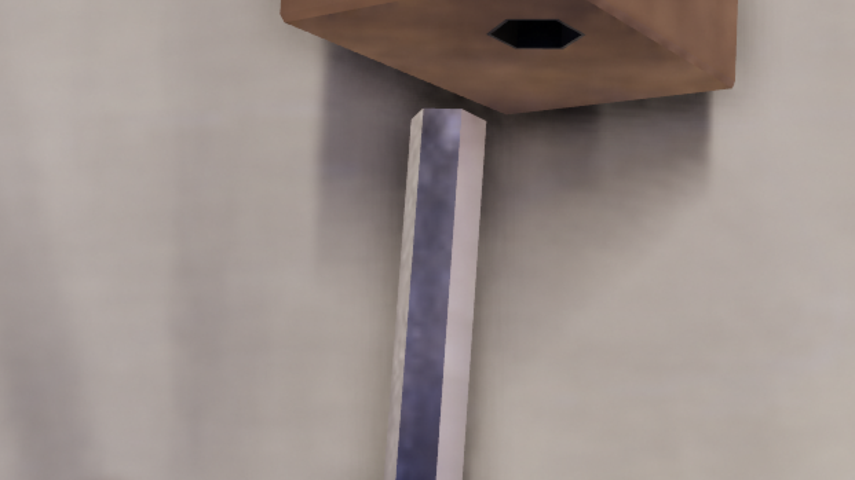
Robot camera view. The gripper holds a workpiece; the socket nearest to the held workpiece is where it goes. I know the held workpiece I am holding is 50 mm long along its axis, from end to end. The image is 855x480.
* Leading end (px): [448, 119]
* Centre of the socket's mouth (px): [535, 34]
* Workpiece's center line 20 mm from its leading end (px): [428, 394]
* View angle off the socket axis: 72°
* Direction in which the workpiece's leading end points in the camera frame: [0.07, -0.99, 0.16]
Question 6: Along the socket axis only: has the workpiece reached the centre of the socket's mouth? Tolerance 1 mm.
No
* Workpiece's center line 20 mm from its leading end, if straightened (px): [432, 395]
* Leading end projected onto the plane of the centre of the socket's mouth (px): [453, 44]
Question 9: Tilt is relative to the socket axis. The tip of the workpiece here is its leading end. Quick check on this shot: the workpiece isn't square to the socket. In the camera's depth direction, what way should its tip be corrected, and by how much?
Toward the camera, 3°
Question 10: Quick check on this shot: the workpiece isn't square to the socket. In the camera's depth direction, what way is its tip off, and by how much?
Away from the camera, 3°
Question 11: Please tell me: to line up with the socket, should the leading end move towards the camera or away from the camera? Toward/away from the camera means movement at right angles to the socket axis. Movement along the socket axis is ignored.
Towards
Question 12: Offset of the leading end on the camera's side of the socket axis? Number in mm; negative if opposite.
-3.2
